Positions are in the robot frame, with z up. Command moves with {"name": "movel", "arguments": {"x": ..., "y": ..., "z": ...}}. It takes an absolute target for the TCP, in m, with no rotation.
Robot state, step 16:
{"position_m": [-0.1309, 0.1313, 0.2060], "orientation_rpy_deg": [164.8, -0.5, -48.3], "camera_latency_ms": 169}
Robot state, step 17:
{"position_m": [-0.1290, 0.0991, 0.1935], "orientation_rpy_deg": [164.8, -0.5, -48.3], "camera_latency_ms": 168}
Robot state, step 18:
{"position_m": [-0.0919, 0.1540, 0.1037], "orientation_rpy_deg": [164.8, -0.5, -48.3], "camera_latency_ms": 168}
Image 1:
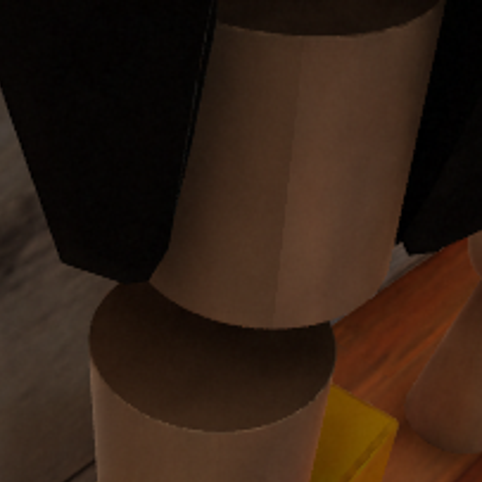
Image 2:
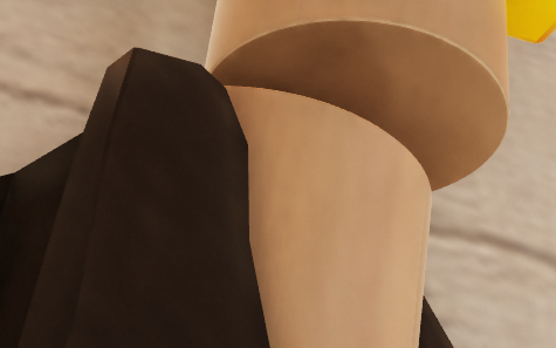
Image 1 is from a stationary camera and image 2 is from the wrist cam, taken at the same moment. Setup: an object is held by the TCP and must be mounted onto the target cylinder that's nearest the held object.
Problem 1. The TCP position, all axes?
[-0.0919, 0.1540, 0.1037]

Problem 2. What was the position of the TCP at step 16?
[-0.1309, 0.1313, 0.2060]

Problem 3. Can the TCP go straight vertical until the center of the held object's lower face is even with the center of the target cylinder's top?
{"name": "movel", "arguments": {"x": -0.0919, "y": 0.1540, "z": 0.0948}}

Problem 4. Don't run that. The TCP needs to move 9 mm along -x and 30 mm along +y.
{"name": "movel", "arguments": {"x": -0.1009, "y": 0.1840, "z": 0.1037}}
